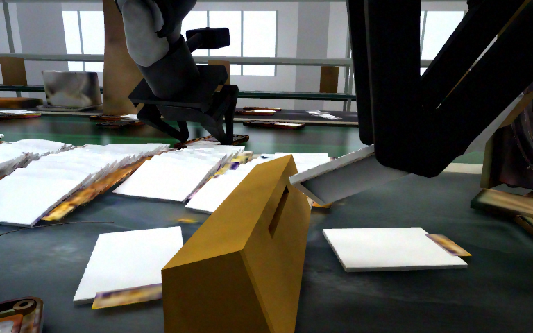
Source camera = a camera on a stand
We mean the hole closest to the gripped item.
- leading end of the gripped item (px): [306, 194]
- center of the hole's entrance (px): [280, 207]
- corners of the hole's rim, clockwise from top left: [286, 184], [289, 192], [272, 239], [267, 228]
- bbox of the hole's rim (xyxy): [267, 184, 289, 239]
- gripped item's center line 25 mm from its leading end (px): [381, 165]
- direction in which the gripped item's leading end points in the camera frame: [-0.89, 0.38, 0.25]
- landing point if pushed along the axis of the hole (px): [278, 202]
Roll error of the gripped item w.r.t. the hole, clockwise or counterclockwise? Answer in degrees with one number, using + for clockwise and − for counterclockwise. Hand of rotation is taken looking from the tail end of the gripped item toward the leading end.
30
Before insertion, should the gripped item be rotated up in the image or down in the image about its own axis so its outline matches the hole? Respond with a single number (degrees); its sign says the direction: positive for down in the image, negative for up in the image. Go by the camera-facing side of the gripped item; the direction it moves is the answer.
30
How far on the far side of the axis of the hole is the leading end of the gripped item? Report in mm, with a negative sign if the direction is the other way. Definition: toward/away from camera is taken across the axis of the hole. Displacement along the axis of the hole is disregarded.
-0.5
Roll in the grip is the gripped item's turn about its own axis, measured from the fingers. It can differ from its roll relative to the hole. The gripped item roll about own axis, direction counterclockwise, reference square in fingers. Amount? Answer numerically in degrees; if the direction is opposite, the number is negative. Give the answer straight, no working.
-27
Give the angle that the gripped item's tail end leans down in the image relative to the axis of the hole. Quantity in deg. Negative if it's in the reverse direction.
-6
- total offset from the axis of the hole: 1.9 mm
